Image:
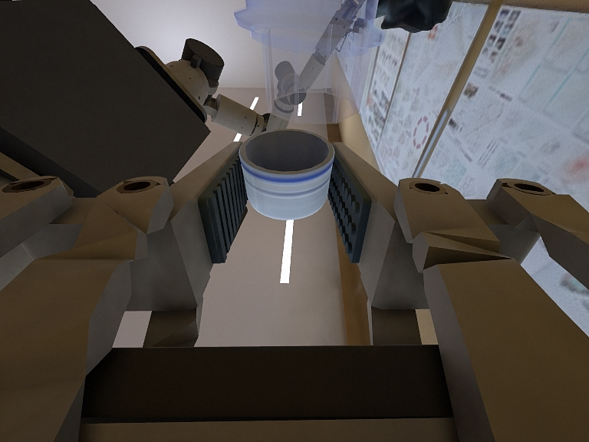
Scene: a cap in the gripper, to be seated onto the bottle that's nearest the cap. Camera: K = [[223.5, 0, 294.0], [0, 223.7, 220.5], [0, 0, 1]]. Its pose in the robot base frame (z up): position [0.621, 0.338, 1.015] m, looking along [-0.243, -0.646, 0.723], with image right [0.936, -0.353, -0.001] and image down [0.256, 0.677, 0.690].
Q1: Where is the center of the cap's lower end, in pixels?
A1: (287, 148)

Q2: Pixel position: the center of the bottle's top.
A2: (312, 105)

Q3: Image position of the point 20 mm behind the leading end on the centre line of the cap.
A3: (287, 192)

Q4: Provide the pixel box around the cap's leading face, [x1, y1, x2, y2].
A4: [238, 128, 334, 175]

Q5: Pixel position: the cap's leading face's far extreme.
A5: (288, 128)

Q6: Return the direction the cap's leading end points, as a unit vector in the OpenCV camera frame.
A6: [0.01, -0.70, -0.71]

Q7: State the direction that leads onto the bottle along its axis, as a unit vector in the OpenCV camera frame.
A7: [0.00, -0.69, -0.72]

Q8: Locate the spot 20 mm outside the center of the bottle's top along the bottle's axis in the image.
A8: (309, 163)

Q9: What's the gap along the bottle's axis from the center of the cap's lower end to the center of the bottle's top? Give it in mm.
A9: 15 mm

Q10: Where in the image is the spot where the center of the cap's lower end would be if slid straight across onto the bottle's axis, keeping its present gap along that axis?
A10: (310, 150)

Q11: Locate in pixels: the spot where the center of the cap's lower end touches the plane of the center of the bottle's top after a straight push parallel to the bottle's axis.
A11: (285, 103)

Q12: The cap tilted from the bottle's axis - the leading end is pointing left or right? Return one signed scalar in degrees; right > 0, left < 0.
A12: 1

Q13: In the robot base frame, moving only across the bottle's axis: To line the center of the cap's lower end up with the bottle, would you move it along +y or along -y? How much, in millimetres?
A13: -y, 1 mm

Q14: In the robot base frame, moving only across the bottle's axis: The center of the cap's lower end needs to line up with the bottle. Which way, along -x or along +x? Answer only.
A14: +x

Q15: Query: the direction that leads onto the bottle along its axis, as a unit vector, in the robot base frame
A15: [0.00, 0.00, -1.00]

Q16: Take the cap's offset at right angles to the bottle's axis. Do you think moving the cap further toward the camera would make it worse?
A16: No

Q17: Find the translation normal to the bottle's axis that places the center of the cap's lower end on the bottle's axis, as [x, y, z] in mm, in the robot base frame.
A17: [8.2, -1.5, 0.0]

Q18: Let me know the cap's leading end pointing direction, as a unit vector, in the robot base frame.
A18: [0.01, -0.02, -1.00]
